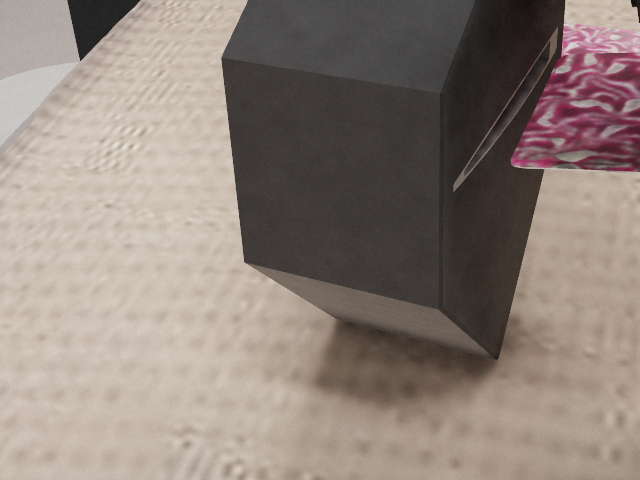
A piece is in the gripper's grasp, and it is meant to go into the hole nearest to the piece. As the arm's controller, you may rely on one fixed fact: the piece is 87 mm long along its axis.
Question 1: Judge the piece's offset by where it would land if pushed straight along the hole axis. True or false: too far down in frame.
False
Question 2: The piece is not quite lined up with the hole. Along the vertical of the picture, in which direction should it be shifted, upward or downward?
Downward
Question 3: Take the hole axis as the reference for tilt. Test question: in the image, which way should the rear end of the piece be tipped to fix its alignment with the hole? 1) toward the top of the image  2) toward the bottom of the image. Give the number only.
2
